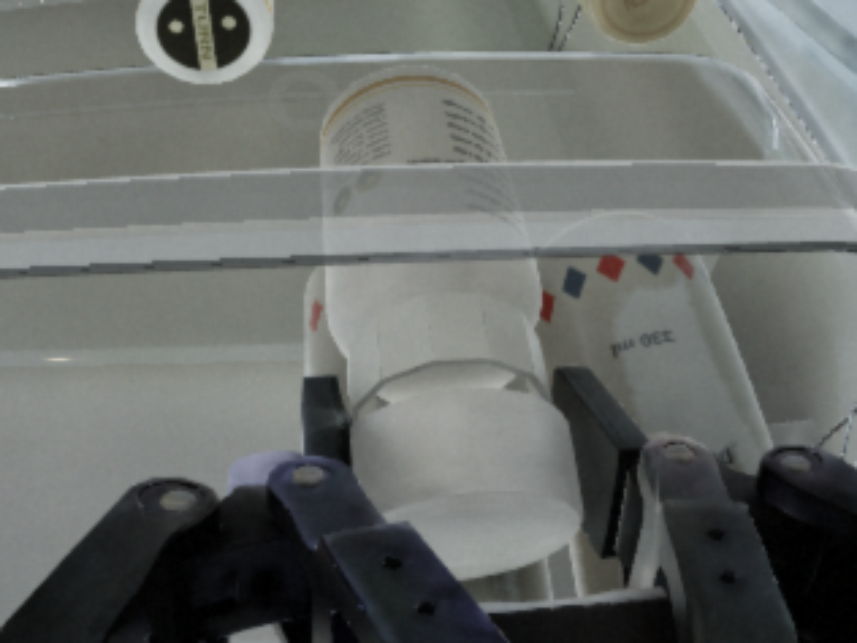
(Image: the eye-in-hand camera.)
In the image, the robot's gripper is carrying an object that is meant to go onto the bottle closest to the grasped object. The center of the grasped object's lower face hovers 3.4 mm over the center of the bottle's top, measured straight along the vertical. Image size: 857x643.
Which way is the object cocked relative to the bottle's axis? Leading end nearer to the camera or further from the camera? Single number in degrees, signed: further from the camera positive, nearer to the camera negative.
-4.2

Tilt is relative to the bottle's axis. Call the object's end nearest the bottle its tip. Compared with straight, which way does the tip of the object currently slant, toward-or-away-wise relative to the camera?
Toward the camera

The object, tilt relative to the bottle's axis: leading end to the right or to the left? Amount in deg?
0.5 degrees left

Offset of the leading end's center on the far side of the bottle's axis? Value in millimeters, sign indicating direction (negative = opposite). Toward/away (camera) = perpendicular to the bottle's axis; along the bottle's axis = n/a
4

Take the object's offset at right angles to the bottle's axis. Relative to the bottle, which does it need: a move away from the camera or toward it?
toward

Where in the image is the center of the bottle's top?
(451, 422)

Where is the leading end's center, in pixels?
(452, 449)

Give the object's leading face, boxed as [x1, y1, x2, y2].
[334, 386, 569, 499]

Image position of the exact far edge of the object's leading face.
(457, 497)

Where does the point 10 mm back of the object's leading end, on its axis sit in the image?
(458, 498)

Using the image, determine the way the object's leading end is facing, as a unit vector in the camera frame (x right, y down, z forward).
[-0.01, -0.79, 0.62]

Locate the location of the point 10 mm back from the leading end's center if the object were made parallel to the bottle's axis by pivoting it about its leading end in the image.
(457, 496)

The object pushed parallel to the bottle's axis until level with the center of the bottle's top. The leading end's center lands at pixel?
(450, 434)

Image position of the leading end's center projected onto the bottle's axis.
(452, 438)
